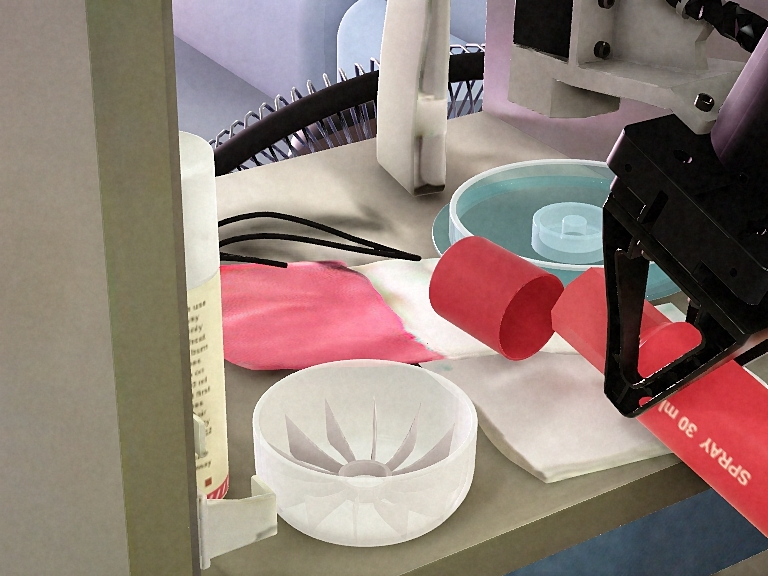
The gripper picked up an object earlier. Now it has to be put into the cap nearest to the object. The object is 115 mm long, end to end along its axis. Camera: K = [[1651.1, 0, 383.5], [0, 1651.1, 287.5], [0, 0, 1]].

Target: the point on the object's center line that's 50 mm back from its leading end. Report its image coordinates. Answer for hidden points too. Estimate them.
(683, 388)

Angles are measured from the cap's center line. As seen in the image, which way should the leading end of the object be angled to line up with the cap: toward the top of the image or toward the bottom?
bottom

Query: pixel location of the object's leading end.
(580, 298)

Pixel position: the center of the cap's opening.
(531, 317)

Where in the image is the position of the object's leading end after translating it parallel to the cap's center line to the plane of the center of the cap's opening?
(549, 281)

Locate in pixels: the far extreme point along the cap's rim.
(554, 329)

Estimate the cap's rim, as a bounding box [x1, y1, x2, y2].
[499, 276, 563, 358]

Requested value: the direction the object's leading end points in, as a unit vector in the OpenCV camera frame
[-0.62, -0.59, 0.52]

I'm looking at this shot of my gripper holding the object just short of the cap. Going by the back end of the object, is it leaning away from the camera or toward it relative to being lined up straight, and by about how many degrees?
Away from the camera, 7.4°

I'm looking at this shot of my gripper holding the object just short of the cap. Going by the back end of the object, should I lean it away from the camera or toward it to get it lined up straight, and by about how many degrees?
Toward the camera, 7.4°

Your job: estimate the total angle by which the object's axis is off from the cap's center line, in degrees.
13.0 degrees
